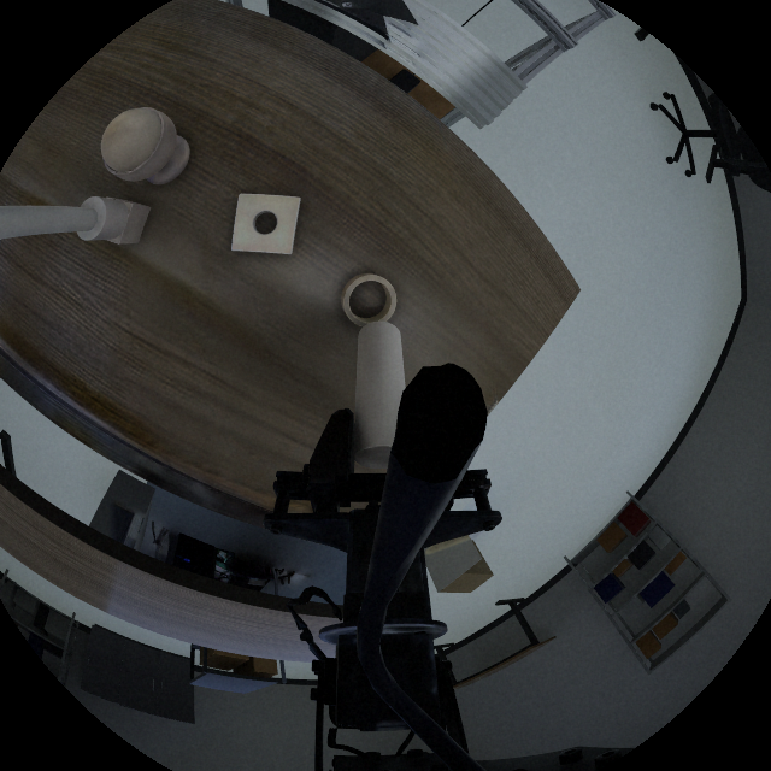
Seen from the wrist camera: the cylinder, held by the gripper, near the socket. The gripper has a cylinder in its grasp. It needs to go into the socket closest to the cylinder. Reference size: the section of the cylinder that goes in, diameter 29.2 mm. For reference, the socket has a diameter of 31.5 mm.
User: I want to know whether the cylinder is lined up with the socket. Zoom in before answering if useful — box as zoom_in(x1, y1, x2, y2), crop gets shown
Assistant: zoom_in(260, 160, 560, 460)
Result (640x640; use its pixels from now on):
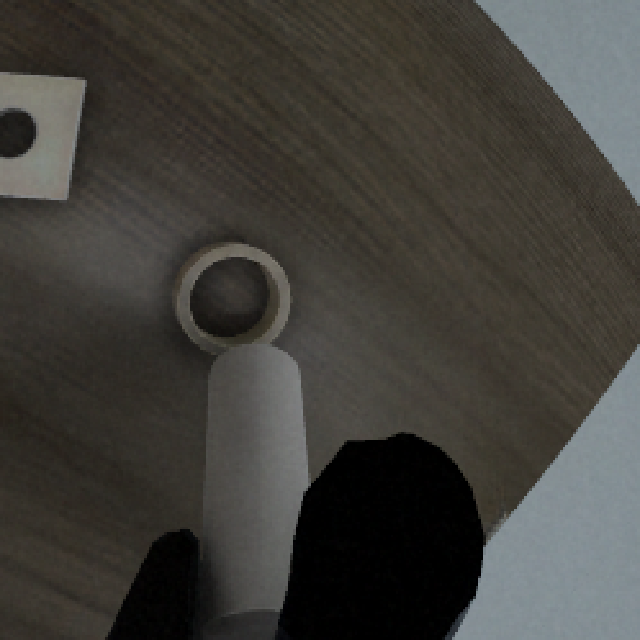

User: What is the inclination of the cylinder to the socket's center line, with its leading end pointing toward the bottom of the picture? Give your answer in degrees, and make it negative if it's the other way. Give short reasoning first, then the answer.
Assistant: Leading end at (254, 377)
50 mm back along its center line: (256, 503)
If it were straight, that would be at (300, 433)
The difference has a component of 75.6 px toward the bottom of the picture
At about 3.45 px/mm, that's 75.6 / 3.45 = 21.9 mm
Its rear end leans asin(21.9 / 50) = 26° that way, so its leading end points toward the top of the picture
Final answer: -26

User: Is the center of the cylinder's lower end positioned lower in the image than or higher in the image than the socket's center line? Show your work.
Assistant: Leading end at (254, 377), socket at (235, 302)
Gap along the axis ≈ 26.7 mm
Pushed straight in, it lands at (237, 356)
Its miss has a component of 54.5 px toward the bottom of the picture
Scale that way ≈ 2.72 px/mm
Offset = 54.5 / 2.72 = 20.0 mm
Final answer: lower

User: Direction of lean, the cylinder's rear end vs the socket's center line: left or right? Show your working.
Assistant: Leading end at (254, 377)
50 mm back along its center line: (256, 503)
If it were straight, that would be at (300, 433)
The difference has a component of 37.4 px left
At about 3.7 px/mm, that's 37.4 / 3.7 = 10.1 mm
Its rear end leans asin(10.1 / 50) = 12° that way, so its leading end points right
Final answer: left

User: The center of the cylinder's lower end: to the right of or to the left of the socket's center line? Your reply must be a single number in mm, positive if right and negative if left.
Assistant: 0.3
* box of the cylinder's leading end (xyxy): [209, 342, 299, 409]
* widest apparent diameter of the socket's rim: 93 px
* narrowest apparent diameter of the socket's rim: 89 px
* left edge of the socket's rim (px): (189, 305)
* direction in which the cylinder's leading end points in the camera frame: [-0.02, -0.79, 0.62]
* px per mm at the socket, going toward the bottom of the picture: 2.8
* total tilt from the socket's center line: 29°
